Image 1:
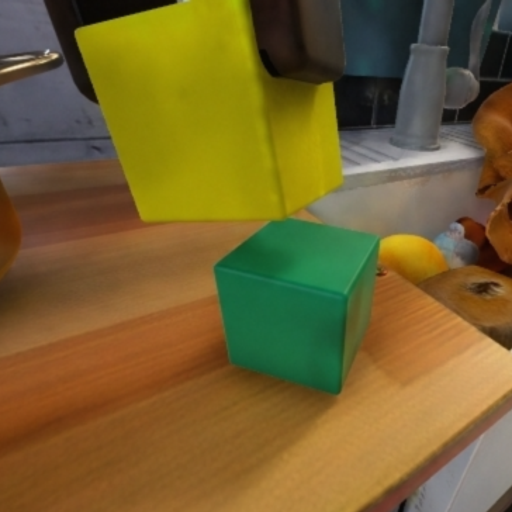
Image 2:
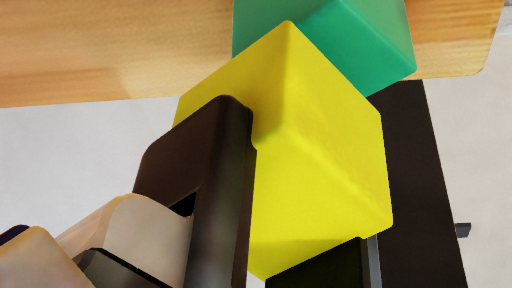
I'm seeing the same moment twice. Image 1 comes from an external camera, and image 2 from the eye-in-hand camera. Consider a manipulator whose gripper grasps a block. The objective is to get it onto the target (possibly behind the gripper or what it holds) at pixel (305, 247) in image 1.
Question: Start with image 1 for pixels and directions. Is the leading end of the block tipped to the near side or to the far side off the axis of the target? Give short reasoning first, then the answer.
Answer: If it were straight, the block would be seen about 69° from end-on
It's seen about 80° from end-on
Its back end leans 80 - 69 = 11° to the far side, so its leading end points to the near side
Answer: Near side

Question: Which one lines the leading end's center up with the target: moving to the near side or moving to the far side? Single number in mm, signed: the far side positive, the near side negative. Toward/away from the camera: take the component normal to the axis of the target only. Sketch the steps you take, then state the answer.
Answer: Image 1: leading end at (254, 202), target at (305, 247)
Image 2: leading end at (279, 104), target at (324, 70)
Let g be the gap along the axis, d the offset away from image 1's camera, and s the offset to the right in image 1
s ≈ -10.3 mm
In image 1 it looks 9.0 mm out along the axis: 0.88 g + 0.47 d + 0.03 s = 9.0
In image 2 it looks 5.9 mm out along the axis: 0.76 g - 0.57 d + 0.3 s = 5.9
Solving: g = 11.1 mm, d = -1.0 mm
Answer: +1.0

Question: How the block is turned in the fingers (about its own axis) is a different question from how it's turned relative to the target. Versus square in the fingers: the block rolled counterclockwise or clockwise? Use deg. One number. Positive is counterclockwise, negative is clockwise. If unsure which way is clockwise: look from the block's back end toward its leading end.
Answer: -1
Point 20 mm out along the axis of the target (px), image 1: (304, 157)
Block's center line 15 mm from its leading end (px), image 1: (236, 121)
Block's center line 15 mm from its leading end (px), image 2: (276, 157)
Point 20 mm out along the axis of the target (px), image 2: (331, 147)
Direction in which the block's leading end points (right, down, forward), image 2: [0.07, -0.69, 0.72]
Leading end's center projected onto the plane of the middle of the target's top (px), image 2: (278, 62)
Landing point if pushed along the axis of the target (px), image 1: (258, 251)

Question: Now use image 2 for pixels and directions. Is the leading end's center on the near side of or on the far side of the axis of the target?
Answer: Near side

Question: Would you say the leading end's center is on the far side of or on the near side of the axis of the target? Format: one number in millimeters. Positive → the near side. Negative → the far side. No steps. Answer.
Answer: +3.4

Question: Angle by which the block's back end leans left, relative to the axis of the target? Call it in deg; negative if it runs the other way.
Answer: +3
